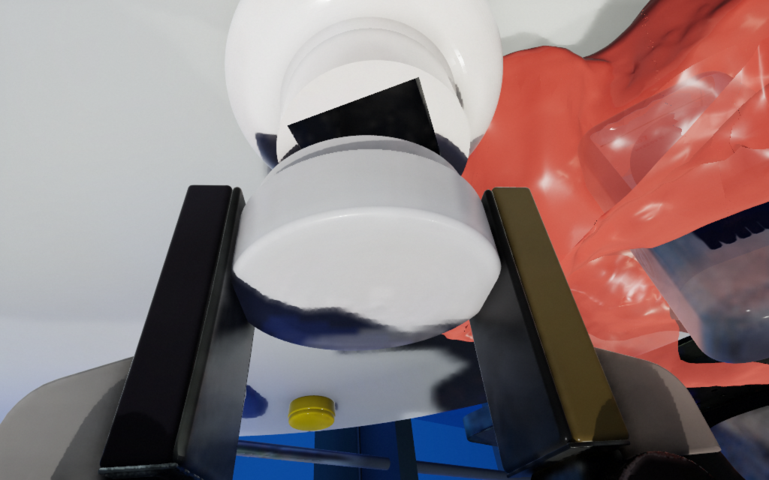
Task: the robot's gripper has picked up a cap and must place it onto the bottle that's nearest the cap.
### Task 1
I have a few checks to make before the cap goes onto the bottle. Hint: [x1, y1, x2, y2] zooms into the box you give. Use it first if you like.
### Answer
[210, 0, 590, 380]
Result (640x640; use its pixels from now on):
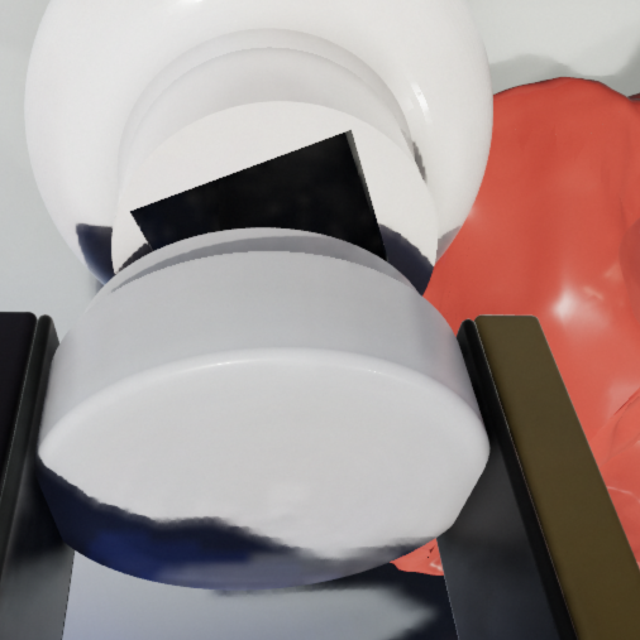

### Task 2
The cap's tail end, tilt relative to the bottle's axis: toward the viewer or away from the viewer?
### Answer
away

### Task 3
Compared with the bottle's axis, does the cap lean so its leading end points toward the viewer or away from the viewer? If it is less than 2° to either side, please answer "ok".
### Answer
toward

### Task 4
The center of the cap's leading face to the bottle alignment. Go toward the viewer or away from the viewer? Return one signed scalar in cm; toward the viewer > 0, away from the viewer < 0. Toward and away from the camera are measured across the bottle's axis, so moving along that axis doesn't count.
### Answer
+0.90
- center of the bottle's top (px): (277, 265)
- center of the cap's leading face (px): (257, 371)
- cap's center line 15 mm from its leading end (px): (266, 499)
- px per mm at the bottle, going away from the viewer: 8.6
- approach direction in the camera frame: [-0.08, -0.71, 0.70]
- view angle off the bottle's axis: 34°
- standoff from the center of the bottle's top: 0.52 cm
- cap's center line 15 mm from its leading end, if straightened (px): (265, 487)
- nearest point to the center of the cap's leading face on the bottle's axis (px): (281, 297)
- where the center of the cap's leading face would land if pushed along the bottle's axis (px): (255, 338)
